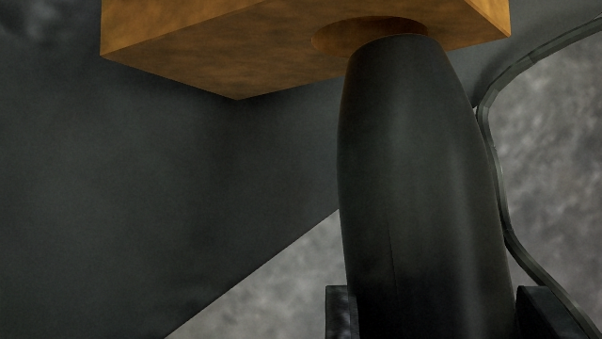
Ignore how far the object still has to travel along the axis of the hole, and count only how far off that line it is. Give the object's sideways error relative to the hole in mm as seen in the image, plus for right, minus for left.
+6.2 mm
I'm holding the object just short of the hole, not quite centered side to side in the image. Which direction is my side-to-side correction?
Leftward.
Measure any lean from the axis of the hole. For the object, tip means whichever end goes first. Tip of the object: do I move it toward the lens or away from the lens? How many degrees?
Toward the lens, 4.6°
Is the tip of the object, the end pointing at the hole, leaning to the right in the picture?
No
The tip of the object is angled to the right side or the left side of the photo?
It is angled to the left side.
